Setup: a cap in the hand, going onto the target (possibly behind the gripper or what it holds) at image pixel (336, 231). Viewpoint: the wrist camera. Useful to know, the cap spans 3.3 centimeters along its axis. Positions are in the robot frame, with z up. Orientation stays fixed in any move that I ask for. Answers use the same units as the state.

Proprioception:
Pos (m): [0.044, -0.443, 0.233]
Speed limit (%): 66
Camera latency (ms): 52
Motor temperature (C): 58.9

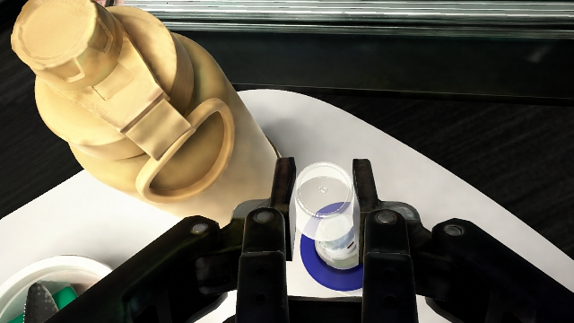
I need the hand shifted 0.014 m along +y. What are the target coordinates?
[0.044, -0.429, 0.233]
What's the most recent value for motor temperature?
58.9 C
